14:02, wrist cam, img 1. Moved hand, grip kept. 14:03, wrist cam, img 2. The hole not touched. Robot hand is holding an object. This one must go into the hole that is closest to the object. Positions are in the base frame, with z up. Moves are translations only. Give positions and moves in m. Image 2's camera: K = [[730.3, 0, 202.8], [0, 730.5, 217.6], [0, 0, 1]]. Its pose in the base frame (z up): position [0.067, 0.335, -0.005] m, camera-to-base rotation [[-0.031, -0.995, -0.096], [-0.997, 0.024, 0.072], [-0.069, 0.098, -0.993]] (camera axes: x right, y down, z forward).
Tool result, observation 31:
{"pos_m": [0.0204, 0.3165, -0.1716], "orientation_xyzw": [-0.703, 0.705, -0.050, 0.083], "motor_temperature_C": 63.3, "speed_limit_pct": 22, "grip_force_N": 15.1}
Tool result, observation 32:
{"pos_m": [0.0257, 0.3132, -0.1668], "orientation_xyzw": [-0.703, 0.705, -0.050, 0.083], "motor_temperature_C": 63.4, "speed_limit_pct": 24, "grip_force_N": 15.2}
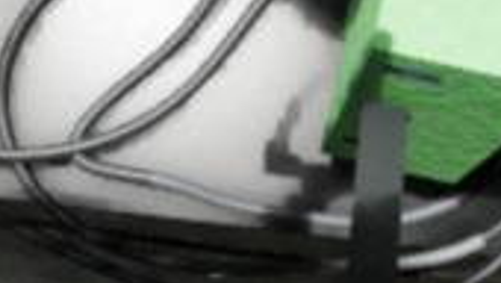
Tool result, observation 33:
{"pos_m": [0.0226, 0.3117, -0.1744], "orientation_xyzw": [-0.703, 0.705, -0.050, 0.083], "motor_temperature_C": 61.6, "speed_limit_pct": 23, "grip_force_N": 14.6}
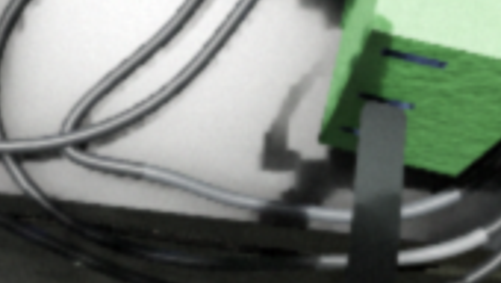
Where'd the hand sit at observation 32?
[0.0257, 0.3132, -0.1668]
